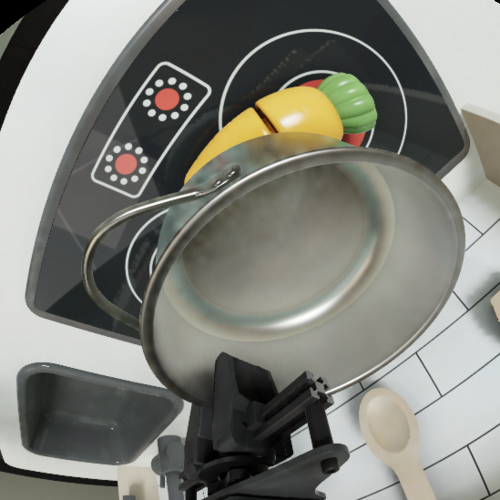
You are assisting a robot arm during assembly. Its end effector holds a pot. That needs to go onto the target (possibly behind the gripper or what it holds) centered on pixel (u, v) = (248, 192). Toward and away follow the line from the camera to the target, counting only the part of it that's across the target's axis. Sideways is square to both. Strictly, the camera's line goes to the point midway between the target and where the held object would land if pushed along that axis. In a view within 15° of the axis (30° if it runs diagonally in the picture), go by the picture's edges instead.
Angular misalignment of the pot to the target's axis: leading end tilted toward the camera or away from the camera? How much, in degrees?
2° toward
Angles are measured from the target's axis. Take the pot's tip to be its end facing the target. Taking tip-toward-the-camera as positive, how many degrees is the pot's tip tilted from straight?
2 degrees
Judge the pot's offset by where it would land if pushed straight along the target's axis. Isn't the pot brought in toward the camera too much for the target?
No
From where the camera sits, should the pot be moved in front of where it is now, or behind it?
in front
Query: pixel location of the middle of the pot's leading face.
(280, 245)
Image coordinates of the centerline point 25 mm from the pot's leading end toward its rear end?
(299, 278)
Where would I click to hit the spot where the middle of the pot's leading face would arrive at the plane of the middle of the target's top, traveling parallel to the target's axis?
(259, 211)
